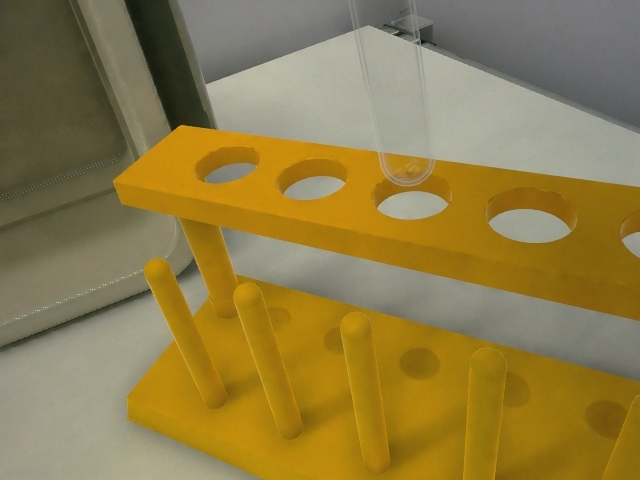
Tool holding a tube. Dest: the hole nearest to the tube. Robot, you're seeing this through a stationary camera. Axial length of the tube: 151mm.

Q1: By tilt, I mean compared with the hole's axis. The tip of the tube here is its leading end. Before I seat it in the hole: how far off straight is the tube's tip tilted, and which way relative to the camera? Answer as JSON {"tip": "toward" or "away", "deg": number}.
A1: {"tip": "toward", "deg": 5}

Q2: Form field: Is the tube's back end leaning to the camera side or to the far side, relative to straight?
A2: The back end leans 5° to the far side.

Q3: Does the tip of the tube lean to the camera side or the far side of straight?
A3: It leans to the camera side, by 5°.

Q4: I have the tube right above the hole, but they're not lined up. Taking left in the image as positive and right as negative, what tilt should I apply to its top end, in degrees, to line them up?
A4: -6°
